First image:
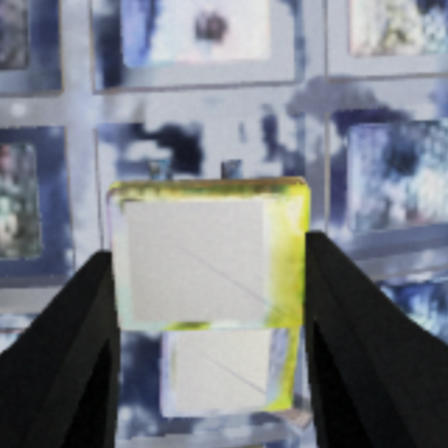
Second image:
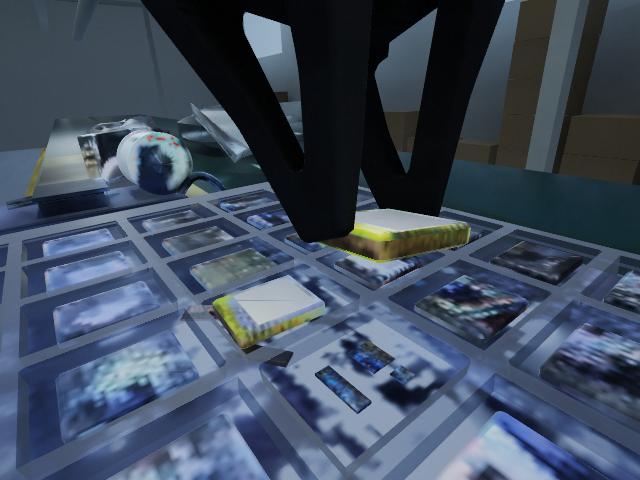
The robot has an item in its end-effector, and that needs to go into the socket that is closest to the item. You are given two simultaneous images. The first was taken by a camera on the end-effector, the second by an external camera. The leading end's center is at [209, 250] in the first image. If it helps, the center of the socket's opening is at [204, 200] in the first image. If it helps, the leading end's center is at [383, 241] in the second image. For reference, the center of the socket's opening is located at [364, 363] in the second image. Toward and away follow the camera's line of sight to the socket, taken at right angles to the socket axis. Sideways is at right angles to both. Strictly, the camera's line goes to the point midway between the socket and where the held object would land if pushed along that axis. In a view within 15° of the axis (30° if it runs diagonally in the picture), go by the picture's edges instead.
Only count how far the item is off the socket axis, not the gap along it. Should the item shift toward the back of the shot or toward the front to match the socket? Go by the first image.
Toward the back
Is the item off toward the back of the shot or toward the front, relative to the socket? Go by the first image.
Toward the front
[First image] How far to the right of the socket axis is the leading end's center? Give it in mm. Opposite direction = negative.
-4
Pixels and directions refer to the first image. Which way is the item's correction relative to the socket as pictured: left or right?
Right
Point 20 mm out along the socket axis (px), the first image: [221, 228]
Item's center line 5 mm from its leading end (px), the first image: [209, 263]
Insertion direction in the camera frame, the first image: [-0.15, -0.06, 0.99]
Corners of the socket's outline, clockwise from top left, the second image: [256, 366], [375, 303], [473, 359], [345, 468]
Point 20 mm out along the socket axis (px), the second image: [365, 300]
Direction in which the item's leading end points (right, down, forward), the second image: [-0.05, 0.97, 0.23]
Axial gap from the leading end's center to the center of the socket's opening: 35 mm
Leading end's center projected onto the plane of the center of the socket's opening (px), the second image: [379, 357]
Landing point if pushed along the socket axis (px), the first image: [181, 197]
